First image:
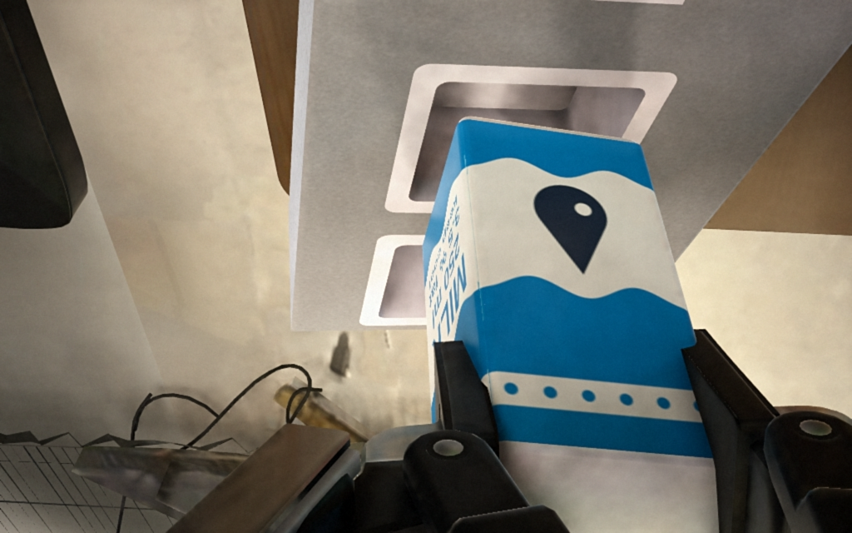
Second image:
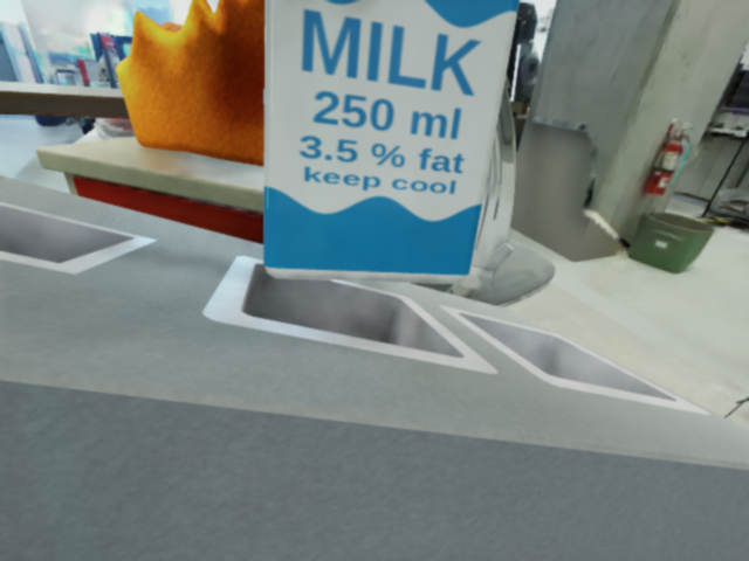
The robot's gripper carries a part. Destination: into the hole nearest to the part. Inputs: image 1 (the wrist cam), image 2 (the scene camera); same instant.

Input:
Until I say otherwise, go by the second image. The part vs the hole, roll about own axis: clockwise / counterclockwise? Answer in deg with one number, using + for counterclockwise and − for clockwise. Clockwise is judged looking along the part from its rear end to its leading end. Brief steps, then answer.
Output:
Across its leading end, its midline runs from (273, 254) to (435, 262)
Matched to the hole, that would run from (272, 255) to (433, 260)
So it's rolled about 3° clockwise
=> -3
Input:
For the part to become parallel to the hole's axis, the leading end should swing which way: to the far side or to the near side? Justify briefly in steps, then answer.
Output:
If it were straight, the part would be seen about 84° from end-on
It's seen about 76° from end-on
Its rear end leans 84 - 76 = 8° to the near side, so its leading end points to the far side
=> Near side
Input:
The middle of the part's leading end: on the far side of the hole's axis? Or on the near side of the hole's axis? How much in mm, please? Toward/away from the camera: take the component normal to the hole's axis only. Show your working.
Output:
The second image: leading end at (358, 258), hole at (345, 303)
The first image: leading end at (525, 191), hole at (519, 149)
Let g be the gap along the axis, d the offset away from the second image's camera, and s the offset to the right in the second image
s ≈ -0.2 mm
In the second image it looks 11.0 mm out along the axis: 0.97 g + 0.24 d = 11.0
In the first image it looks -0.2 mm across the axis (right is positive): 0.83 d - 0.56 s = -0.2
Solving: g = 11.4 mm, d = -0.4 mm
=> Near side, 0.4 mm
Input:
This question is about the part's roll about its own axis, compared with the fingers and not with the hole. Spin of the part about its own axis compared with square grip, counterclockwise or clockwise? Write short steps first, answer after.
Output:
Across its leading end, its midline runs from (273, 254) to (435, 262)
Square in the fingers, that would run from (273, 258) to (428, 257)
So it's rolled about 12° clockwise
=> Clockwise
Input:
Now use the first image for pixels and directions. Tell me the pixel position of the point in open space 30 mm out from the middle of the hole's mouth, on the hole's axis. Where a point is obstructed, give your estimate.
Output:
(538, 267)
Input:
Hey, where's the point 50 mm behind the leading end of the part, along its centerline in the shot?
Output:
(554, 381)
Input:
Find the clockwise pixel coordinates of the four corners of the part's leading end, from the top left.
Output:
(459, 111), (640, 135), (581, 259), (421, 241)
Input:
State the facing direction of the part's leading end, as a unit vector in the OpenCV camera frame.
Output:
[-0.04, -0.75, 0.66]
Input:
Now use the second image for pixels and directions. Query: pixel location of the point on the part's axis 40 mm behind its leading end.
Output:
(374, 66)
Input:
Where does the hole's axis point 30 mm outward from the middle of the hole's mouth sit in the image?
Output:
(382, 181)
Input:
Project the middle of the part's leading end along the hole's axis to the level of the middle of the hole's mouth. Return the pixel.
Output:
(344, 303)
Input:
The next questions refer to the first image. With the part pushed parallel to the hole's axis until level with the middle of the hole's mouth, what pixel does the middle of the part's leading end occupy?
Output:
(518, 148)
